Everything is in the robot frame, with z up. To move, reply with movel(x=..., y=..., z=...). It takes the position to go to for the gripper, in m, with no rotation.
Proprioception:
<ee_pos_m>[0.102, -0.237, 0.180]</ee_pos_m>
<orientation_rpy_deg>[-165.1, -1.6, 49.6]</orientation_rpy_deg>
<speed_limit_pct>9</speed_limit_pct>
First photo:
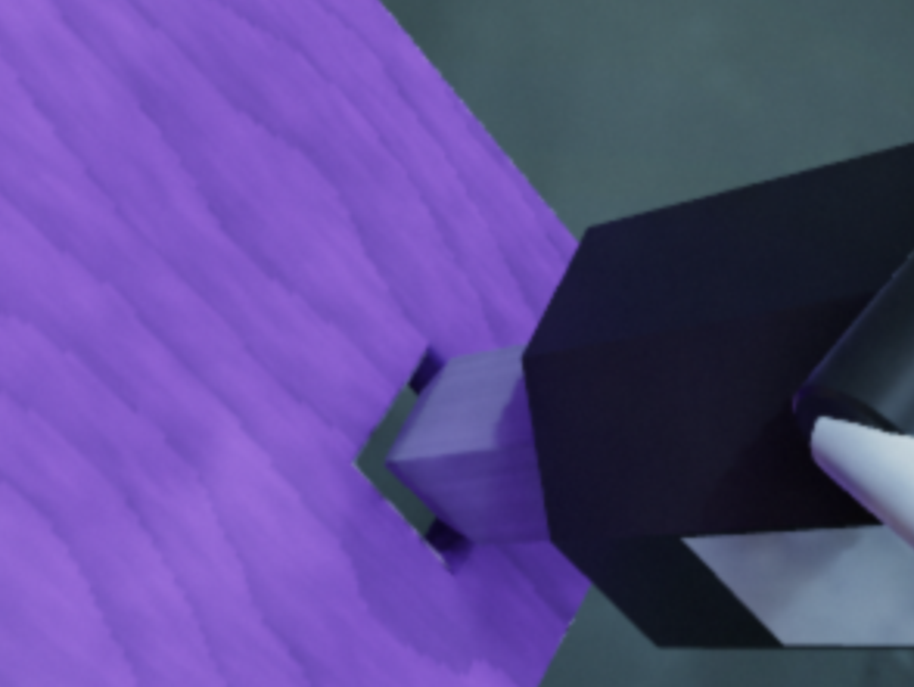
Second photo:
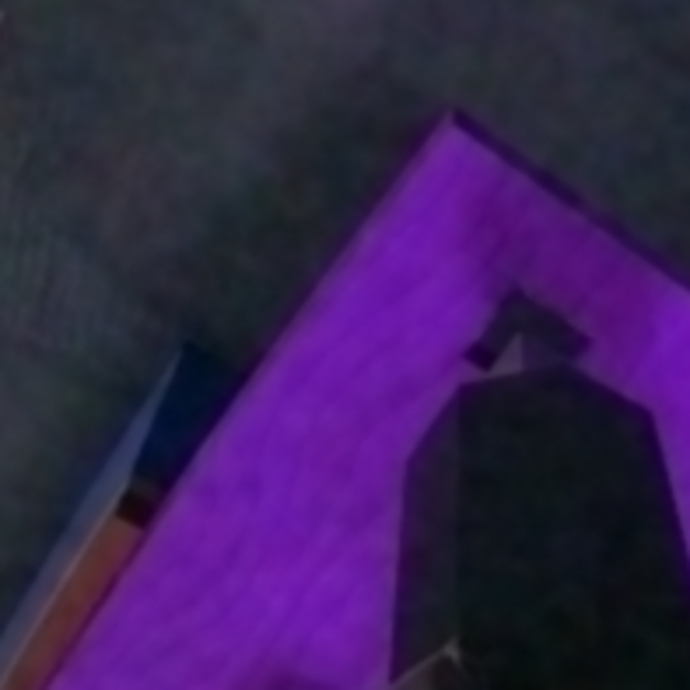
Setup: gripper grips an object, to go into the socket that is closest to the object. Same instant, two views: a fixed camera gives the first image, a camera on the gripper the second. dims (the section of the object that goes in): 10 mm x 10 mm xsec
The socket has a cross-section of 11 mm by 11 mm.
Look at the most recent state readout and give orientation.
[-165.1, -1.6, 49.6]
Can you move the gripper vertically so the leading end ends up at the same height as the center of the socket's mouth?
movel(x=0.102, y=-0.237, z=0.179)
